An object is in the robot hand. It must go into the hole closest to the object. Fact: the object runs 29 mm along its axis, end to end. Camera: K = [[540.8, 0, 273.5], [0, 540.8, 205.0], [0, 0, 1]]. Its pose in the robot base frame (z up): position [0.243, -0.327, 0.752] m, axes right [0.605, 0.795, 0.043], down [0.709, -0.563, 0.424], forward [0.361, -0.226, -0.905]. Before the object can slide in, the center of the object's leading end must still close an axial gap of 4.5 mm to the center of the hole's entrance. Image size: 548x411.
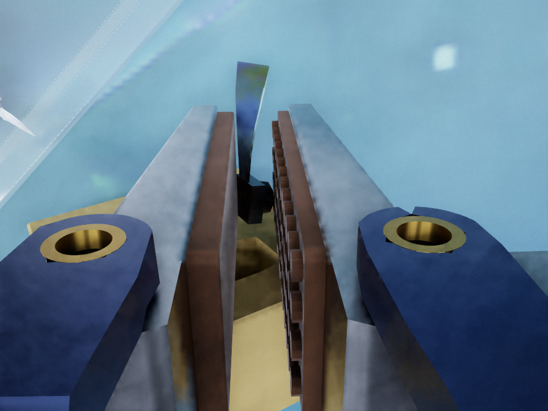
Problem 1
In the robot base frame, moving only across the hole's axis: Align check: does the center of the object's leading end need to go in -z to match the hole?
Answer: no
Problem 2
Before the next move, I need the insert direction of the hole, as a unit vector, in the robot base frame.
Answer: [0.85, -0.53, 0.00]
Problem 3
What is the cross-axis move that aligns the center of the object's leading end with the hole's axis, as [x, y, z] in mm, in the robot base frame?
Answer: [-1.4, -2.2, 7.2]
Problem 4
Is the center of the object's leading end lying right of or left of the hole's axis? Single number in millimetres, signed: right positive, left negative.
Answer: +3.0
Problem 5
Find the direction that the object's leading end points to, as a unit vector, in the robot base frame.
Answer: [0.73, -0.68, 0.06]
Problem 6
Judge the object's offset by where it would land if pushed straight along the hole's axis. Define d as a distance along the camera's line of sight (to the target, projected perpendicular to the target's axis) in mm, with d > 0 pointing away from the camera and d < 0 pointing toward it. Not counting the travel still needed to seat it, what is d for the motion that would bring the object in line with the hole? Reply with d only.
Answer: -7.1
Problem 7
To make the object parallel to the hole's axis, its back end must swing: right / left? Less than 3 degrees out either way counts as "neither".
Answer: left
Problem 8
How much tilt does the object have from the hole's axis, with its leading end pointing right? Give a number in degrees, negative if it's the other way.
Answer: -11
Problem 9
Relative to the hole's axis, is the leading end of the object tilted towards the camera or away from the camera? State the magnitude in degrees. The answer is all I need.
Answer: towards, 3 degrees
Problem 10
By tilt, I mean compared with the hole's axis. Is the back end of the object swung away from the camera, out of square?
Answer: Yes
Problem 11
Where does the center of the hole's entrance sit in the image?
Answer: [241, 257]
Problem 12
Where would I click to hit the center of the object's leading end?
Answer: [252, 216]
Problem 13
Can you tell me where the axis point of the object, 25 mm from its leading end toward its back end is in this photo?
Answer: [263, 85]
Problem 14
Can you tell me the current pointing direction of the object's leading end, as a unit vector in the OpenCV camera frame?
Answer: [-0.09, 0.93, 0.36]
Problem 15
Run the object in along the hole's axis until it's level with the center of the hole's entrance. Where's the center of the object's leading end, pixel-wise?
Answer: [254, 237]
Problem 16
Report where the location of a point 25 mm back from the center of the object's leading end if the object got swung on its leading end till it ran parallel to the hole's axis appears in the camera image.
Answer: [237, 87]
